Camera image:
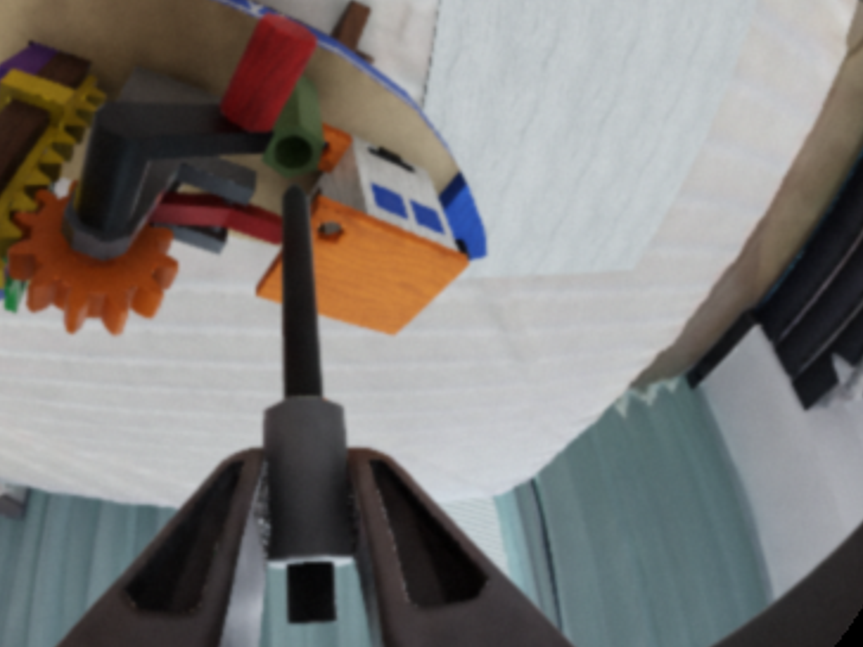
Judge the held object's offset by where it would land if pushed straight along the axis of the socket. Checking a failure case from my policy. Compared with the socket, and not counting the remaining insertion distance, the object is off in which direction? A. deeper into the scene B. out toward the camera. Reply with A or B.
A
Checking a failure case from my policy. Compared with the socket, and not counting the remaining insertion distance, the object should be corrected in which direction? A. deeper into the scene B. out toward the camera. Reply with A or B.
B
